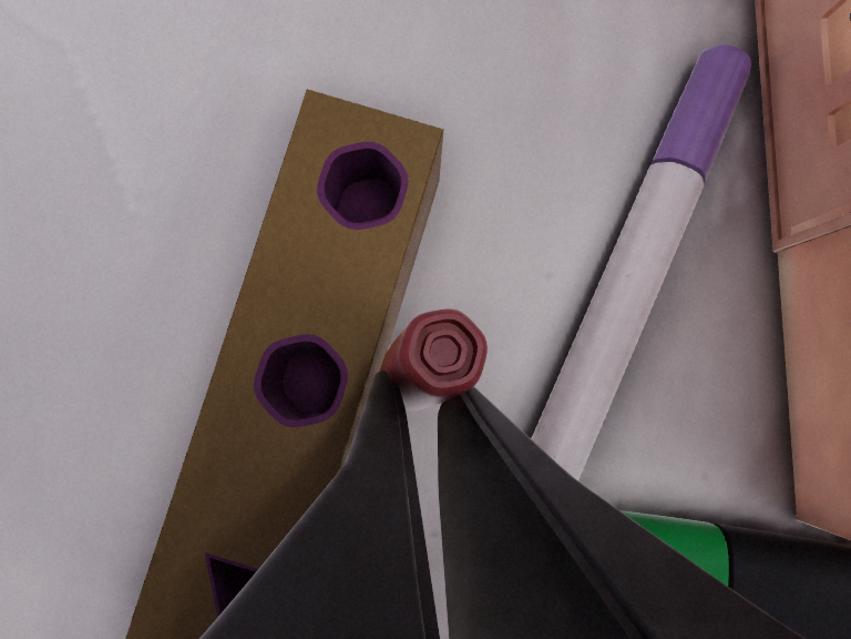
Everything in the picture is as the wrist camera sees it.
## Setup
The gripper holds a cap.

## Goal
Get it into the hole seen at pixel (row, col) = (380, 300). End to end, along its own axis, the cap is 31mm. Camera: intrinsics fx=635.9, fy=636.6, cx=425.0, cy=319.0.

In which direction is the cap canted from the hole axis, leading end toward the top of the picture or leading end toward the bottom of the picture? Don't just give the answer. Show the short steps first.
Leading end at (414, 375)
30 mm back along its center line: (445, 350)
If it were straight, that would be at (411, 374)
The difference has a component of 23.9 px toward the top of the picture
At about 7.7 px/mm, that's 23.9 / 7.7 = 3.1 mm
Its back end leans asin(3.1 / 30) = 6° that way, so its leading end points toward the bottom of the picture
=> down
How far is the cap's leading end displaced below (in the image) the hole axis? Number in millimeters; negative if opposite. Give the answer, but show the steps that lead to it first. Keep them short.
Leading end at (414, 375), hole at (300, 380)
Gap along the axis ≈ 3.4 mm
Pushed straight in, it lands at (414, 375)
Its miss has a component of 5.4 px toward the top of the picture
Scale that way ≈ 5.53 px/mm
Offset = 5.4 / 5.53 = 1.0 mm
=> -1.0
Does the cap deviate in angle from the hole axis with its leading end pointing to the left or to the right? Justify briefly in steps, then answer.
Leading end at (414, 375)
30 mm back along its center line: (445, 350)
If it were straight, that would be at (411, 374)
The difference has a component of 33.6 px to the right
At about 7.67 px/mm, that's 33.6 / 7.67 = 4.4 mm
Its back end leans asin(4.4 / 30) = 8° that way, so its leading end points to the left
=> left
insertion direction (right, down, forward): [-0.01, 0.09, 1.00]
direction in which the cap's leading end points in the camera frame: [-0.15, 0.19, 0.97]
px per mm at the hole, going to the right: 5.5
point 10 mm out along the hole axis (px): (289, 380)
